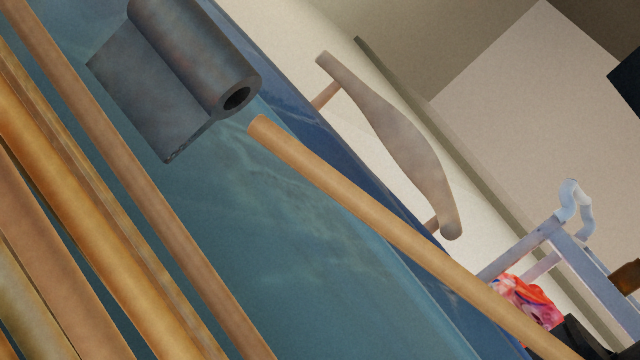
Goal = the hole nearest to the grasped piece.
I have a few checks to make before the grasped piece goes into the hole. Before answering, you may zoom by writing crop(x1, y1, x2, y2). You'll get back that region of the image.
crop(180, 50, 370, 240)
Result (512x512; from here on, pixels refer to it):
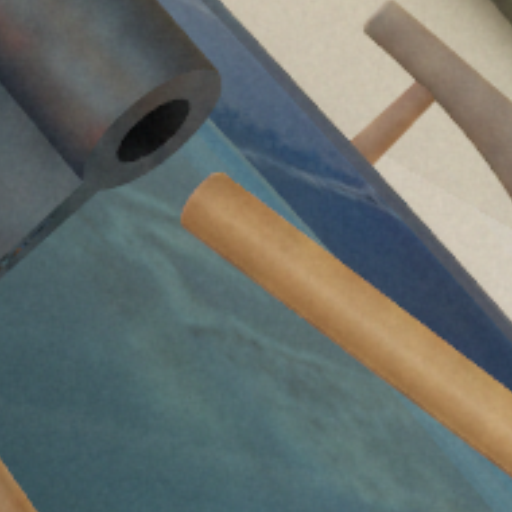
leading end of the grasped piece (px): x=199, y=197
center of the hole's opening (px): x=153, y=131
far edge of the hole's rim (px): x=164, y=143
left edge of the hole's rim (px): x=118, y=160
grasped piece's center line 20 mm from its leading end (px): x=350, y=312
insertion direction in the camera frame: [-0.64, -0.75, 0.16]
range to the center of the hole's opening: 15.6 cm
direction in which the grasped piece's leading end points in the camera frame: [-0.79, -0.60, 0.11]
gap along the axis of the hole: 8 mm
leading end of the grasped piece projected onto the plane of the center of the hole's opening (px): x=155, y=144
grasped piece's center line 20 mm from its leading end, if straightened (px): x=320, y=341
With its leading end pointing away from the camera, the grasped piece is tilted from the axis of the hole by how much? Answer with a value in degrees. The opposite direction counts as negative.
-3
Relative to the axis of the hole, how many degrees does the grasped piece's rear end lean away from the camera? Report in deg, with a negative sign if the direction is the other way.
3
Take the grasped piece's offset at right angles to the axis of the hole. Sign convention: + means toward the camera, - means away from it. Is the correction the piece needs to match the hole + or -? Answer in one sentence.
The correction is +.
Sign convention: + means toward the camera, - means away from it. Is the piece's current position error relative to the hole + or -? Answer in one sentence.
The error is -.
